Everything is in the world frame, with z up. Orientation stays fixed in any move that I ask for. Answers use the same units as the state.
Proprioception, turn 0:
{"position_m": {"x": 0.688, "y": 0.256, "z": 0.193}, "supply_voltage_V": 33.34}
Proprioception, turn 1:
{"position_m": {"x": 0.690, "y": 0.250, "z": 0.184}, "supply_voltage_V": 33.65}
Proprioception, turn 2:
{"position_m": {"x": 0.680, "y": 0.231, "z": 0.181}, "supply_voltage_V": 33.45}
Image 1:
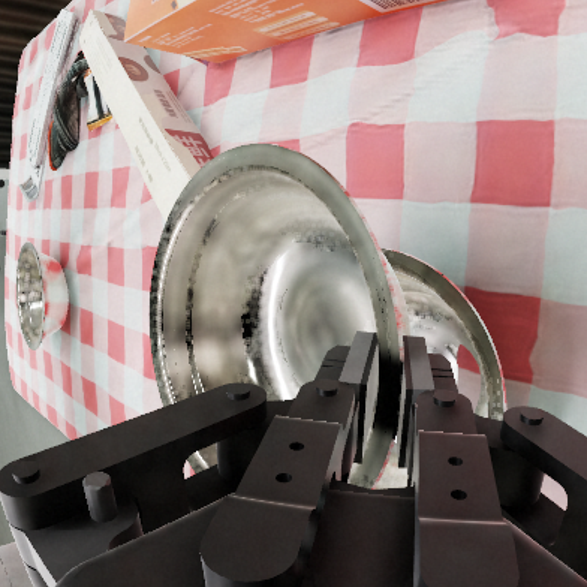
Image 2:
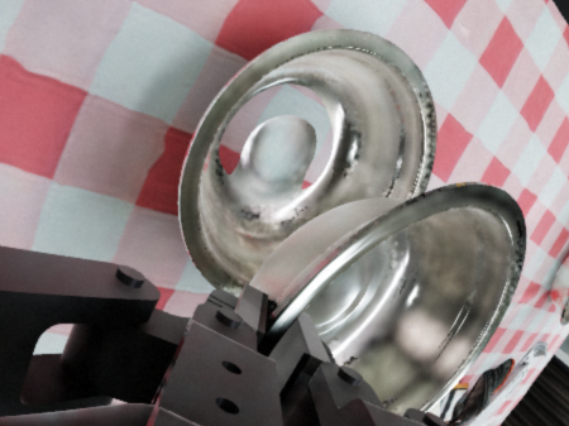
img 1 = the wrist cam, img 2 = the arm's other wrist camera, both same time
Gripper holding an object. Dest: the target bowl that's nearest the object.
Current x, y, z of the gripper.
{"x": 0.680, "y": 0.231, "z": 0.181}
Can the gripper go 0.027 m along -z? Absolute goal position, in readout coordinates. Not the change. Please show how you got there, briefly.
Now at {"x": 0.680, "y": 0.231, "z": 0.181}
Move by {"x": 0.000, "y": 0.000, "z": -0.027}
x: 0.680 + 0.000 = 0.680
y: 0.231 + 0.000 = 0.231
z: 0.181 - 0.027 = 0.154
Answer: {"x": 0.680, "y": 0.231, "z": 0.154}
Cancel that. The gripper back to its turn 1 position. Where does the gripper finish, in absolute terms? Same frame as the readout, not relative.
{"x": 0.690, "y": 0.250, "z": 0.184}
